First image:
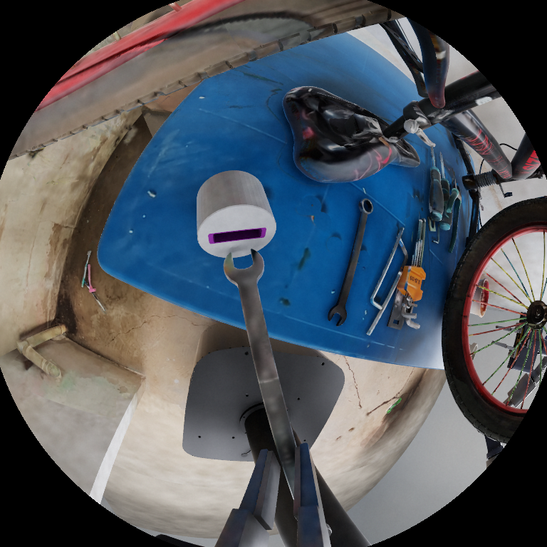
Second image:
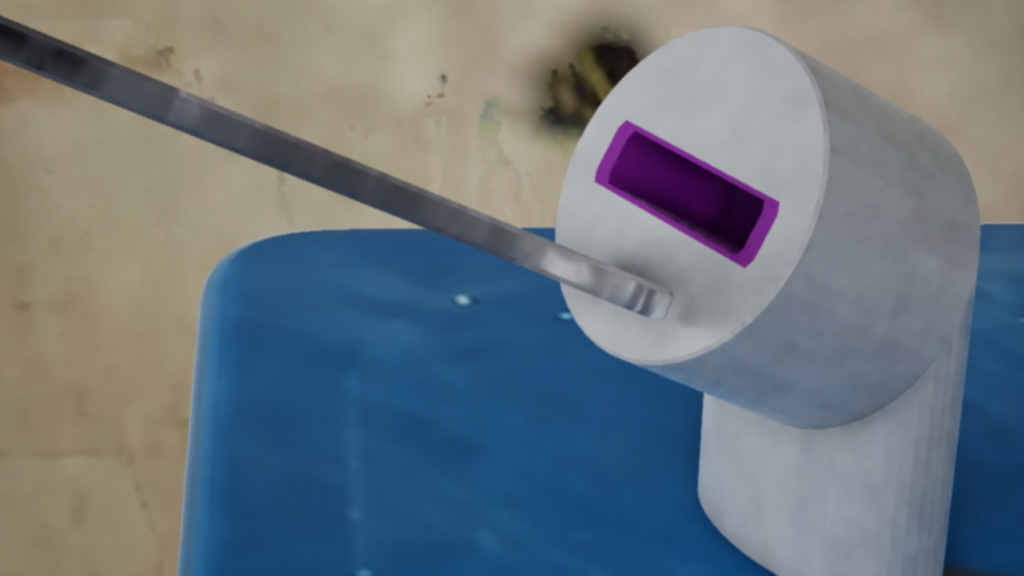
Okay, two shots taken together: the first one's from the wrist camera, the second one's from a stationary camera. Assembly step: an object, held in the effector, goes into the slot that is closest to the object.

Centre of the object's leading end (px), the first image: (241, 251)
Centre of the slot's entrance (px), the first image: (237, 235)
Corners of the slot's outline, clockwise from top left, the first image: (212, 234), (262, 228), (260, 237), (213, 242)
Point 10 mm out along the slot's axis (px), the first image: (239, 247)
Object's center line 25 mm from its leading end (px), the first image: (247, 282)
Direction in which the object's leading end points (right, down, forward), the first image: [-0.23, -0.88, 0.43]
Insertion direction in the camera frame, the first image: [-0.25, -0.86, 0.44]
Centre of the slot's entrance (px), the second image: (683, 191)
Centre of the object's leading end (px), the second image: (634, 292)
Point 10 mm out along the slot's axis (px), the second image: (638, 169)
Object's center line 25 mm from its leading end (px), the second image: (513, 244)
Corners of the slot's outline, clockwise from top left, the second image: (632, 129), (767, 202), (738, 257), (605, 181)
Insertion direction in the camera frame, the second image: [0.69, 0.29, 0.66]
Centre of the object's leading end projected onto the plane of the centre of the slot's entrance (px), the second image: (642, 296)
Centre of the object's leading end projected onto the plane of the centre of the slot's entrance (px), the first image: (240, 249)
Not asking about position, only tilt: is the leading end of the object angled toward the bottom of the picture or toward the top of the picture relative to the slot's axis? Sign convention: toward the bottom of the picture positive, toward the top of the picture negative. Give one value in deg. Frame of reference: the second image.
-1
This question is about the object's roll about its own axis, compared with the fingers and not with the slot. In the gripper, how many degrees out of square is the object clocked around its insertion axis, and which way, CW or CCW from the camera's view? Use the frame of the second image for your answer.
13° CW
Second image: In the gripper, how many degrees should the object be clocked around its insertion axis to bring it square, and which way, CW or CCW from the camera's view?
13° CCW
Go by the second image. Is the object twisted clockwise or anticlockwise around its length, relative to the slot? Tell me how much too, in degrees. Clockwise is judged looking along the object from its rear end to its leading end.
Anticlockwise, 6°
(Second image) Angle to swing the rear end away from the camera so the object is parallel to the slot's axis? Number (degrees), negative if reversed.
-1
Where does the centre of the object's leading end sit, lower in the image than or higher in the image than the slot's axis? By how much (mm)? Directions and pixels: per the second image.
Lower, 16.5 mm
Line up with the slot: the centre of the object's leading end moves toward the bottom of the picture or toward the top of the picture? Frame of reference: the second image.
Up
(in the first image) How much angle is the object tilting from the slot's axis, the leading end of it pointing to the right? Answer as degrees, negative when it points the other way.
1
